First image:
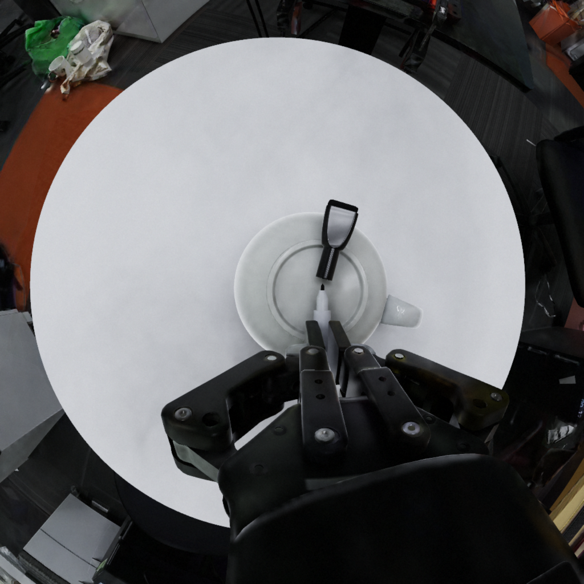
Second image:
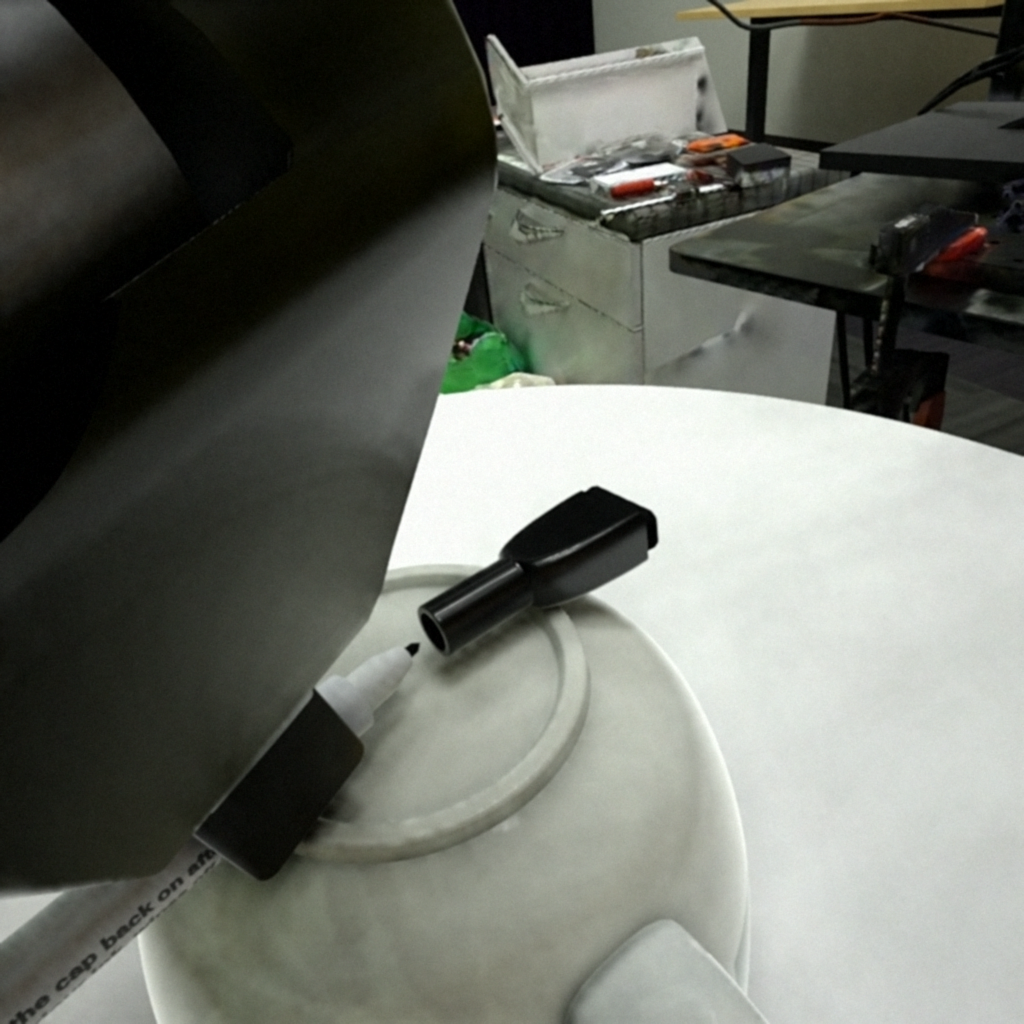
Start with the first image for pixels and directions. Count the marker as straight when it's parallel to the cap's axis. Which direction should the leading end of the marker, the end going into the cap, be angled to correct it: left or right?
right
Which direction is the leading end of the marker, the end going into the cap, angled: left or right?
left
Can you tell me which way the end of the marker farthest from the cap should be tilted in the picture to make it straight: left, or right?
Left
